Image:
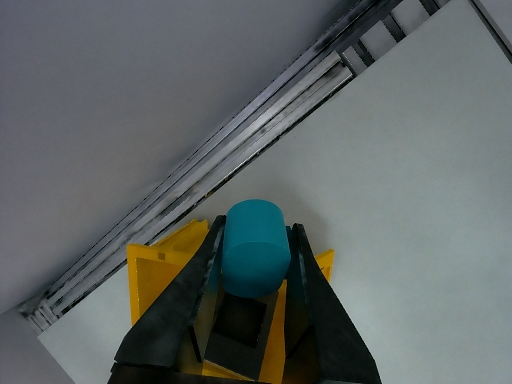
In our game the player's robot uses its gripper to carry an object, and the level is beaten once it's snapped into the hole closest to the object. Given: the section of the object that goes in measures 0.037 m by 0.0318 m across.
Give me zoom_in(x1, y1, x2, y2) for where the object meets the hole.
zoom_in(160, 184, 360, 384)
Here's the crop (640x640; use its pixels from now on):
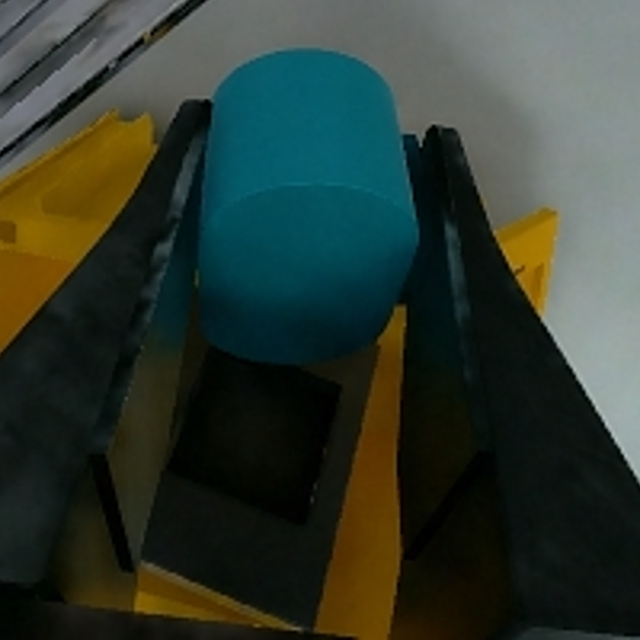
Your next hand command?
Swing the object's rear end 4.4° nearer to the camera, pivoting on its leading end. Roll it 19.5° clockwise, as seen from its rear end. Move the object 4 mm to the left and 10 mm nearer to the camera. Then slide it straight in.
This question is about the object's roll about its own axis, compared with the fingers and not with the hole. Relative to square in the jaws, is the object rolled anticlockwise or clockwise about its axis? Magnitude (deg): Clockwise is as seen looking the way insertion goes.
anticlockwise, 6.1°
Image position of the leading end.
x=285, y=295
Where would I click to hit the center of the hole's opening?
x=255, y=424
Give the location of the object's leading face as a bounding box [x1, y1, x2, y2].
[251, 234, 321, 365]
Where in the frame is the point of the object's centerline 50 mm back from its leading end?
x=308, y=159
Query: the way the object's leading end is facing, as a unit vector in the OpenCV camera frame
[-0.10, 0.76, 0.64]
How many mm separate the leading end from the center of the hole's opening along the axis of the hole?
Can't tell exactly at this size: about 55 to 79 mm. A closer look would settle it.
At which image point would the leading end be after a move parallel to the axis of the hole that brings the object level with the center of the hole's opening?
x=271, y=389
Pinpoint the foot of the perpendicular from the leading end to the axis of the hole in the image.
x=264, y=336
